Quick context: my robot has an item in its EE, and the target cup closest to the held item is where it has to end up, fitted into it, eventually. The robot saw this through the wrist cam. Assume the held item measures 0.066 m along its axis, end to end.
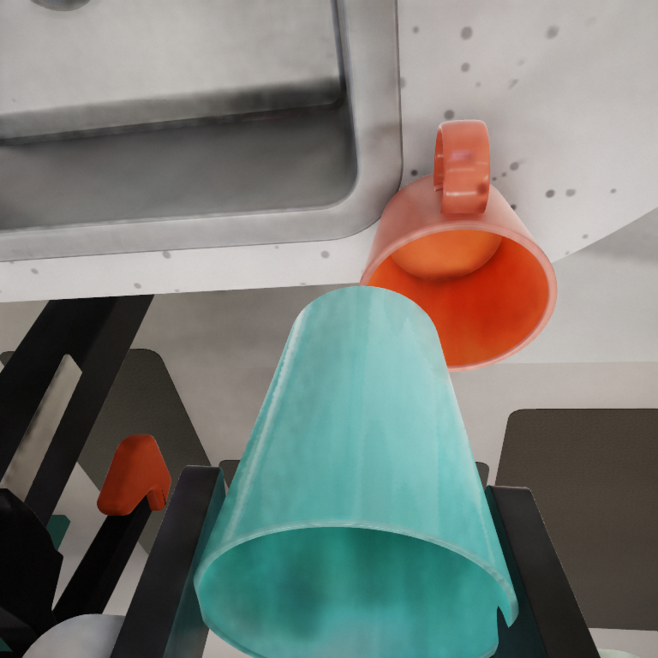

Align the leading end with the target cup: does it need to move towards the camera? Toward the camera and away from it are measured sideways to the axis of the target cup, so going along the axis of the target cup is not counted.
No
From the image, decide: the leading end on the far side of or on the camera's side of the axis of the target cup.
Camera's side
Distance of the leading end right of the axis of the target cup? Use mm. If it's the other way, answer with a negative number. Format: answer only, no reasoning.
-24.7
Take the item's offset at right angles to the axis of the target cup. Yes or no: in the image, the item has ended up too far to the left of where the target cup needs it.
Yes
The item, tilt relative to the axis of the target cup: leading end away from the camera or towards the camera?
Away
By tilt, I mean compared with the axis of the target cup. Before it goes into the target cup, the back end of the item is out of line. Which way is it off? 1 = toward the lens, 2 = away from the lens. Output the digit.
1
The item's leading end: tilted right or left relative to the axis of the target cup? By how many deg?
Left, 1°
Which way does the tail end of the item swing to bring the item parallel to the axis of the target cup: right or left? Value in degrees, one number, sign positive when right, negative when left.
-1
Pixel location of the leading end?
[363, 346]
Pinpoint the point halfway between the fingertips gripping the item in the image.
[350, 505]
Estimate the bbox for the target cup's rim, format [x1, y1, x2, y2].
[363, 230, 548, 368]
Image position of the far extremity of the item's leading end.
[370, 400]
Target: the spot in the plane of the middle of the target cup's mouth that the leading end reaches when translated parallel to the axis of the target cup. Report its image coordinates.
[366, 275]
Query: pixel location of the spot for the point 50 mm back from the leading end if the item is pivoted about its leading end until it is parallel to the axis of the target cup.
[355, 543]
